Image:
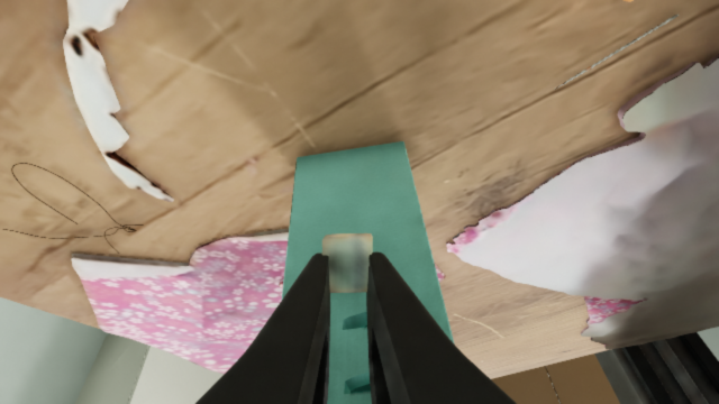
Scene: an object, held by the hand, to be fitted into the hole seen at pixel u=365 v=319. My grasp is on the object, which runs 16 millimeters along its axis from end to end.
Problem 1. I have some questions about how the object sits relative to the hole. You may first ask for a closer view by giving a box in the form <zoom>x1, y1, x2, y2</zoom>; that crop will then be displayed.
<zoom>230, 114, 520, 404</zoom>
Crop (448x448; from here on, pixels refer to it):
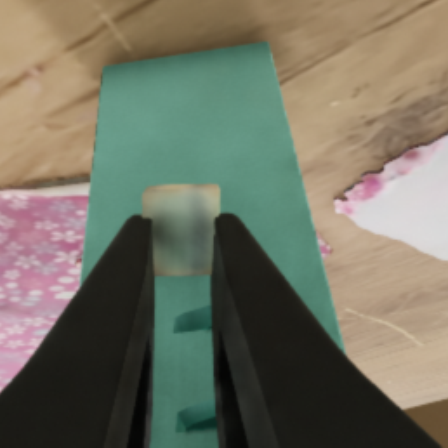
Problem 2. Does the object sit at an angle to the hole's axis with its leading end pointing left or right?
left
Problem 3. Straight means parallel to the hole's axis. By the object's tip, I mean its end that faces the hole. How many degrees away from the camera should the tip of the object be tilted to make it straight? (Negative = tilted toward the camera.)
10.1°
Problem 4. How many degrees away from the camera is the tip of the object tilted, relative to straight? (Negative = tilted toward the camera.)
-10.1°
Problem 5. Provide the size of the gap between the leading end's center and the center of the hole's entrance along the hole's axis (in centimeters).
3.54
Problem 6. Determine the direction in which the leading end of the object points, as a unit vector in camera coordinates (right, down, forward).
[-0.02, 0.84, 0.55]
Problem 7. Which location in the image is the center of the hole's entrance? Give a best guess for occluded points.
[208, 317]
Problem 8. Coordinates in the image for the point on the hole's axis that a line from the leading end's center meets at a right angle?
[179, 216]
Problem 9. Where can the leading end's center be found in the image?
[180, 272]
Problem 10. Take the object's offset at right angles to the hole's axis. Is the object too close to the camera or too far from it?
Too close
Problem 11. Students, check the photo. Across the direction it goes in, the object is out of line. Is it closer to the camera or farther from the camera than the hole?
Closer
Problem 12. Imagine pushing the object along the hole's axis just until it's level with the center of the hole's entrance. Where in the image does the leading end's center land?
[211, 366]
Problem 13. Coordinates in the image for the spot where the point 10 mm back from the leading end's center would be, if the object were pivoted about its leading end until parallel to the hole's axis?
[168, 234]
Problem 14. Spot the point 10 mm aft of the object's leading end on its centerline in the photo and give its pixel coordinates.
[181, 220]
